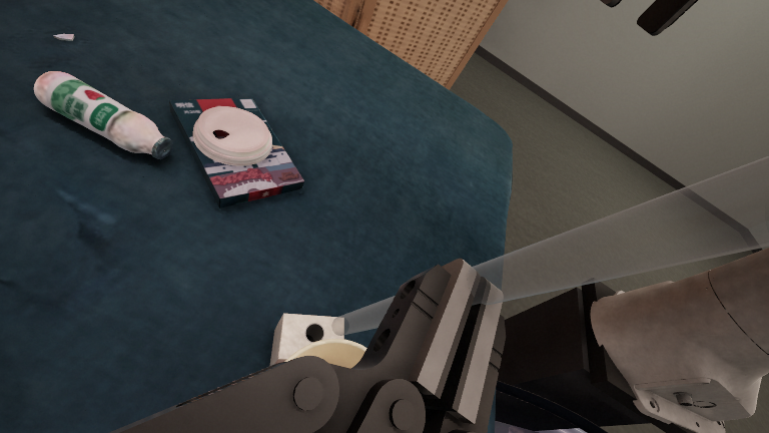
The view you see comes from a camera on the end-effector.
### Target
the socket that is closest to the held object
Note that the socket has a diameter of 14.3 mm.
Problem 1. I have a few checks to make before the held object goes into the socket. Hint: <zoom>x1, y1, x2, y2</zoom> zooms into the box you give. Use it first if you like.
<zoom>260, 280, 390, 410</zoom>
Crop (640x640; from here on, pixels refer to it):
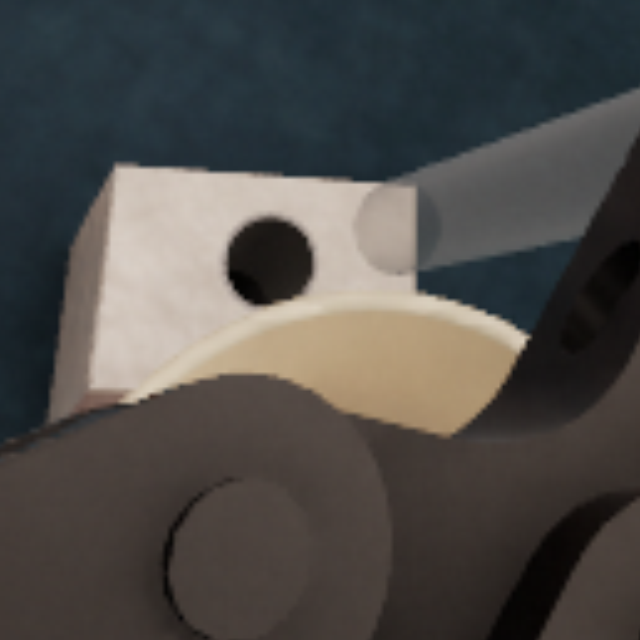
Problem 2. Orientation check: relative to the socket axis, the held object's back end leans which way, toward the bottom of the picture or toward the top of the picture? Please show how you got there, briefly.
Bottom at (397, 227)
50 mm back along its center line: (565, 178)
If it were straight, that would be at (553, 76)
The difference has a component of 95.6 px toward the bottom of the picture
At about 9.91 px/mm, that's 95.6 / 9.91 = 9.6 mm
Its back end leans asin(9.6 / 50) = 11° that way, so its bottom points toward the top of the picture
=> Down
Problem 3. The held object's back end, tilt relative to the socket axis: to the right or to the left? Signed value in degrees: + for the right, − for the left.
2
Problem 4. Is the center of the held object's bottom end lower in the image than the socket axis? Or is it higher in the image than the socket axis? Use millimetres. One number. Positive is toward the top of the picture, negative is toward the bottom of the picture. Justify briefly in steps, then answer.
Bottom at (397, 227), socket at (270, 262)
Gap along the axis ≈ 71.3 mm
Pushed straight in, it lands at (257, 362)
Its miss has a component of 101.1 px toward the bottom of the picture
Scale that way ≈ 6.57 px/mm
Offset = 101.1 / 6.57 = 15.4 mm
=> -15.4
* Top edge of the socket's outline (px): (276, 218)
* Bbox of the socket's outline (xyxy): [225, 218, 313, 307]
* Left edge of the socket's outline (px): (225, 256)
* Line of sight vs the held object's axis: 19 deg
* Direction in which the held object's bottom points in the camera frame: [-0.44, 0.38, 0.81]
